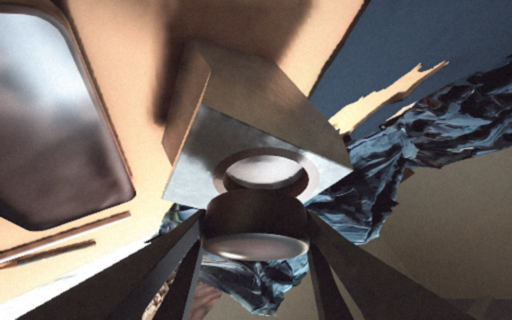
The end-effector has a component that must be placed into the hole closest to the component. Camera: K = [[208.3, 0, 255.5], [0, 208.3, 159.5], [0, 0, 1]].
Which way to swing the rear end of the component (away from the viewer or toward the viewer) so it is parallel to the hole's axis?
toward

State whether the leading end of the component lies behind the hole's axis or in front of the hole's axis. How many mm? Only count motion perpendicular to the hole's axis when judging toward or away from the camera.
in front, 5.1 mm

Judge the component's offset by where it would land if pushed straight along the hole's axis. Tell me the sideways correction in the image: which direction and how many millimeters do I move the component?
Right, 5.6 mm

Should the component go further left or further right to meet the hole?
right
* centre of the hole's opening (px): [265, 183]
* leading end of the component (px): [256, 211]
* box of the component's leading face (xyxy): [206, 188, 305, 228]
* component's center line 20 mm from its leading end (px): [255, 249]
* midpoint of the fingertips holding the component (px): [255, 218]
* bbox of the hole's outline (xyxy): [222, 155, 308, 204]
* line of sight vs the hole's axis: 56.2°
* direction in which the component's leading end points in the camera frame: [0.02, -0.80, 0.60]
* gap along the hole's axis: 22.0 mm
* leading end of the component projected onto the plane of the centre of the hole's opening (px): [256, 179]
